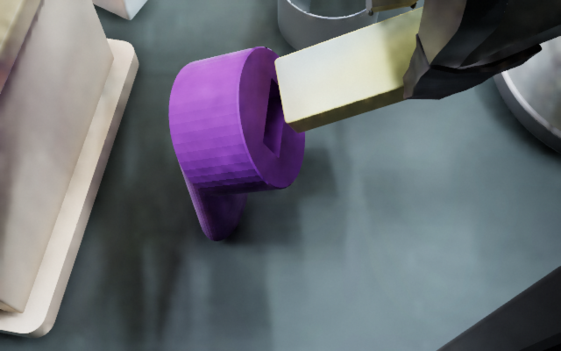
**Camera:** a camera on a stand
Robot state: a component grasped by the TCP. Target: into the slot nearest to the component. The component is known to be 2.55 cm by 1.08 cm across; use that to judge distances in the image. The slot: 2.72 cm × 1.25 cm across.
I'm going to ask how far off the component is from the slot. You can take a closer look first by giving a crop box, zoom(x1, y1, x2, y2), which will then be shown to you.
zoom(190, 0, 450, 260)
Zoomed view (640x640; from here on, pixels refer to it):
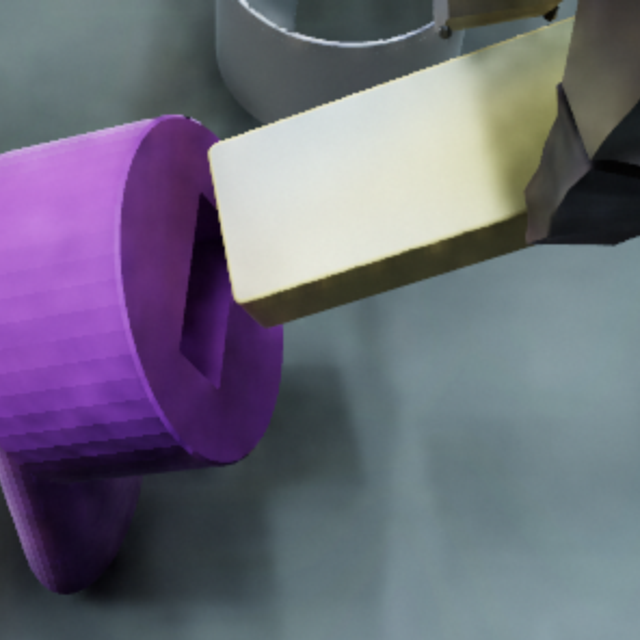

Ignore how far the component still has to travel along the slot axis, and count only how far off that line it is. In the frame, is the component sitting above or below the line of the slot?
Above

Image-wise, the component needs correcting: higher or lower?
Lower

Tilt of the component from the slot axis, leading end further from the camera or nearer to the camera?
Nearer

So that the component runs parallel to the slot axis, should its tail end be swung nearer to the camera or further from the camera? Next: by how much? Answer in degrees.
Nearer, 10°

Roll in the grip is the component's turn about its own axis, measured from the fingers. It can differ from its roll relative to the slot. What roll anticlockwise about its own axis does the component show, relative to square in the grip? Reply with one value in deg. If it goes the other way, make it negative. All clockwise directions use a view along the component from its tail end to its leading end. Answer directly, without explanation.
5

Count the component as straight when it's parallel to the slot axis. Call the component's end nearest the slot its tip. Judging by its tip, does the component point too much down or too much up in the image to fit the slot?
down

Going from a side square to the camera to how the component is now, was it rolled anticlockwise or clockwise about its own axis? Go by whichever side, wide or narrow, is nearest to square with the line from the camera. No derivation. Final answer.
Clockwise

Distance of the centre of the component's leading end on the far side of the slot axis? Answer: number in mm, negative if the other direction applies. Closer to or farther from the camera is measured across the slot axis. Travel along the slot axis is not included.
-3.8

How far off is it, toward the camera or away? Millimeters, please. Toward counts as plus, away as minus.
+3.8 mm

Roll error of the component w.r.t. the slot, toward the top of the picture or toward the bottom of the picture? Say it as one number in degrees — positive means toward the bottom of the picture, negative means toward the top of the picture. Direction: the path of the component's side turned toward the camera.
10
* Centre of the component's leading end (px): [233, 238]
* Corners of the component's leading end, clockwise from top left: [205, 145], [232, 177], [261, 332], [233, 305]
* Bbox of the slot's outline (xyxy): [179, 190, 237, 390]
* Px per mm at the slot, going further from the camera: 3.0
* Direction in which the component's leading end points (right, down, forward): [-0.92, 0.27, 0.30]
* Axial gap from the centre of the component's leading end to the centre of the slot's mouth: 7.0 mm
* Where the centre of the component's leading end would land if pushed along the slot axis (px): [190, 246]
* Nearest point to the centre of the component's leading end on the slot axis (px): [252, 283]
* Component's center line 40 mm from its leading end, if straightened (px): [506, 188]
